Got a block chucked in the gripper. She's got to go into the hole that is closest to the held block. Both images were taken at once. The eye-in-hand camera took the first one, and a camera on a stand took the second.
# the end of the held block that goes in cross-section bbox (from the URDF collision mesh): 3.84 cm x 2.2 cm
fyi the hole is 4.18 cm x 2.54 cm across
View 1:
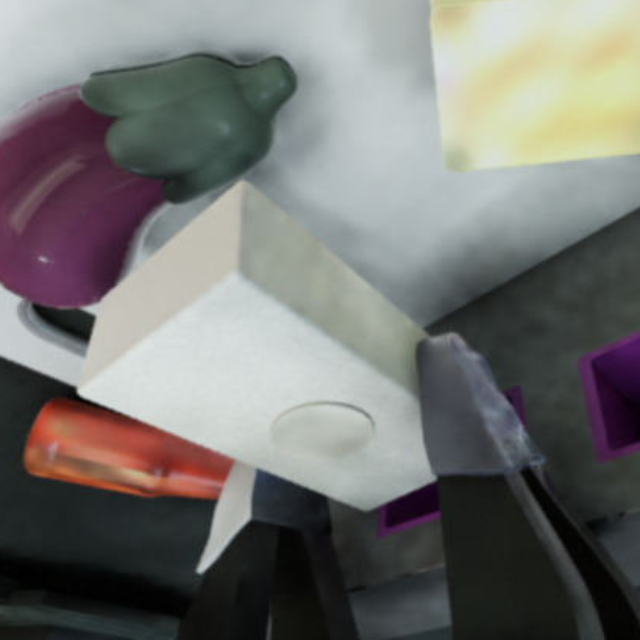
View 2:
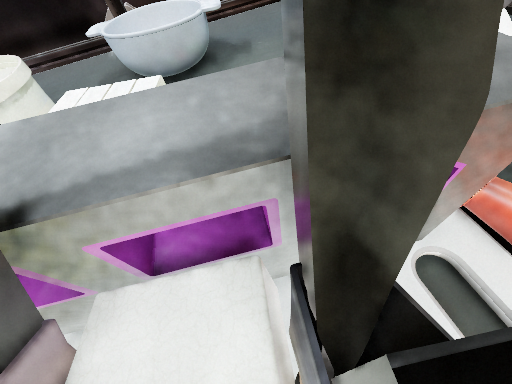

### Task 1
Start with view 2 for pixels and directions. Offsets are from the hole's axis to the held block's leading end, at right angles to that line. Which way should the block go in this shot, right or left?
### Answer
It should go right.
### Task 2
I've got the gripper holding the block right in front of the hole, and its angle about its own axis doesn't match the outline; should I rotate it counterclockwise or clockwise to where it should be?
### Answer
Rotate it 6° clockwise.
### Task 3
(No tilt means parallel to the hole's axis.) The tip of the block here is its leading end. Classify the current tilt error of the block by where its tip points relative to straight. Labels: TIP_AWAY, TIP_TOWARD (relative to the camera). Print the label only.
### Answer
TIP_AWAY
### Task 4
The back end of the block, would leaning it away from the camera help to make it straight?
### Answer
Yes
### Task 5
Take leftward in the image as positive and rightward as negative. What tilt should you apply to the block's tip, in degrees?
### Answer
6°
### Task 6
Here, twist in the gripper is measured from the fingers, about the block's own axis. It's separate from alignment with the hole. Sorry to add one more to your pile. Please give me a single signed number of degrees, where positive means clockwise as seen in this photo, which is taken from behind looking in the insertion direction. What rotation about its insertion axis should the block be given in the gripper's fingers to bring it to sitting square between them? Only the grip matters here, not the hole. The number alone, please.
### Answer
6
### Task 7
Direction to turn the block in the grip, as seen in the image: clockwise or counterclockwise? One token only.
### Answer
clockwise
